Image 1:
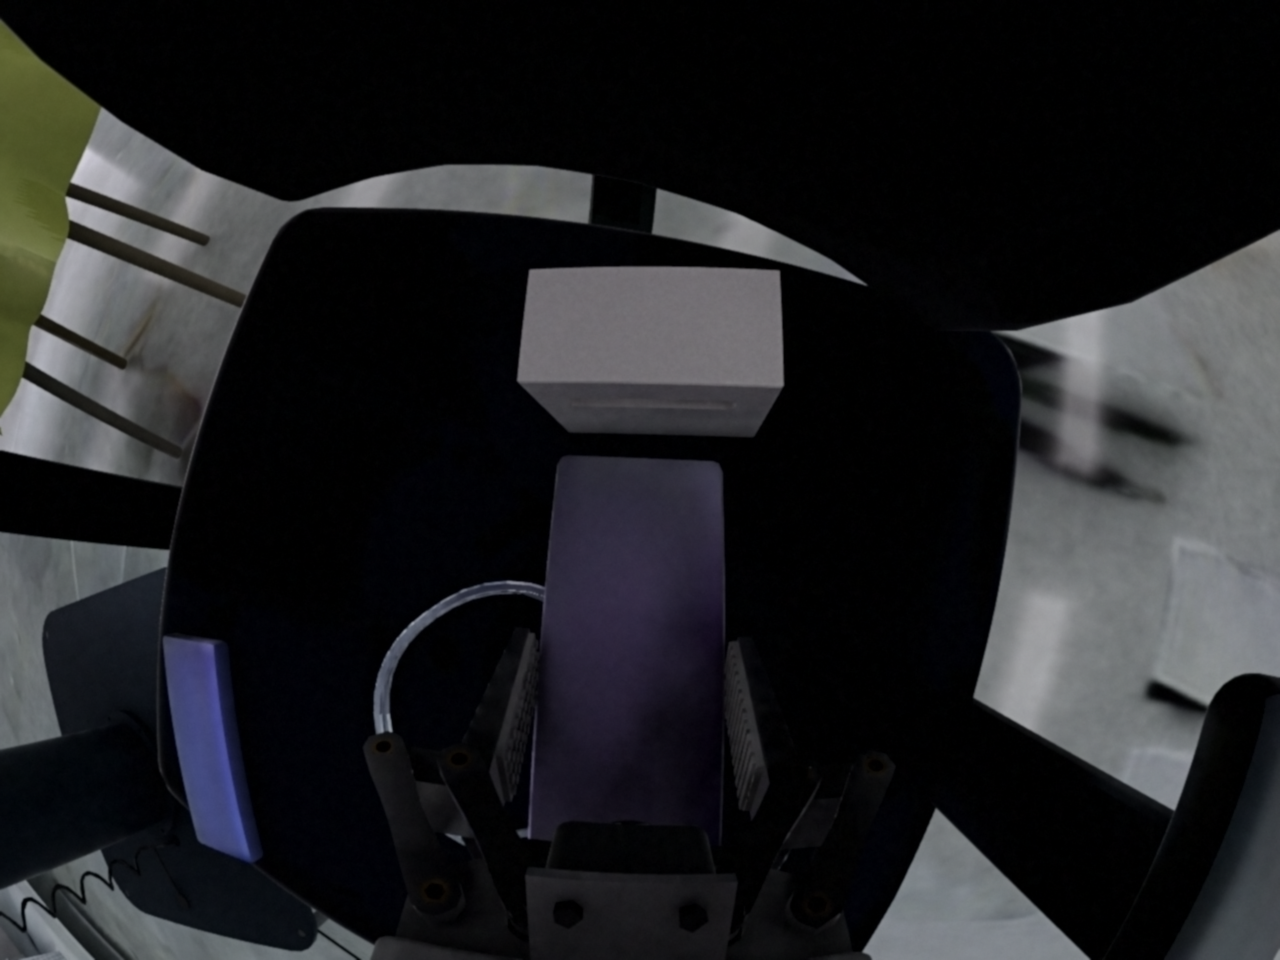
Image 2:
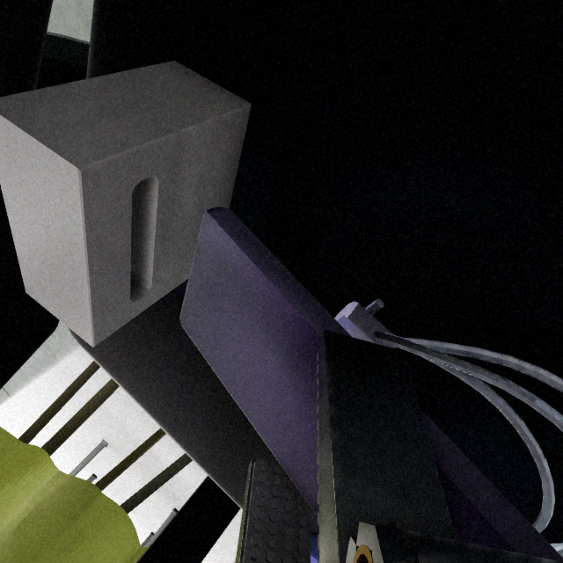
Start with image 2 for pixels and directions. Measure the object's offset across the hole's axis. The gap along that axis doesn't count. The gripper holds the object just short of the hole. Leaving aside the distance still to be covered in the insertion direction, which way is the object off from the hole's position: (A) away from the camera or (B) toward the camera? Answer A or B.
A
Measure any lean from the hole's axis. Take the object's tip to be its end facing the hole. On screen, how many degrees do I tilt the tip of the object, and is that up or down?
13°, down
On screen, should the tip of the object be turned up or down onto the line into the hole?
down
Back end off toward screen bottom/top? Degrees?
Toward screen bottom, 13°
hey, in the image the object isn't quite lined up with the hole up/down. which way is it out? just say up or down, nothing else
up
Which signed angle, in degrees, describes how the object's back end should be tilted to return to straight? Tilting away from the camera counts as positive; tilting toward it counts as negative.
+13°
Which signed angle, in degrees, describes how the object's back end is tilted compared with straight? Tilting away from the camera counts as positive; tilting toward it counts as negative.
-13°
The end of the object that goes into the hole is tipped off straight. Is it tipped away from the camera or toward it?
away
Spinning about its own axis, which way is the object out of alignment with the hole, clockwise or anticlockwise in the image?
It's out clockwise.
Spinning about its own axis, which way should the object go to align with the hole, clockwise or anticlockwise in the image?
It should go anticlockwise.
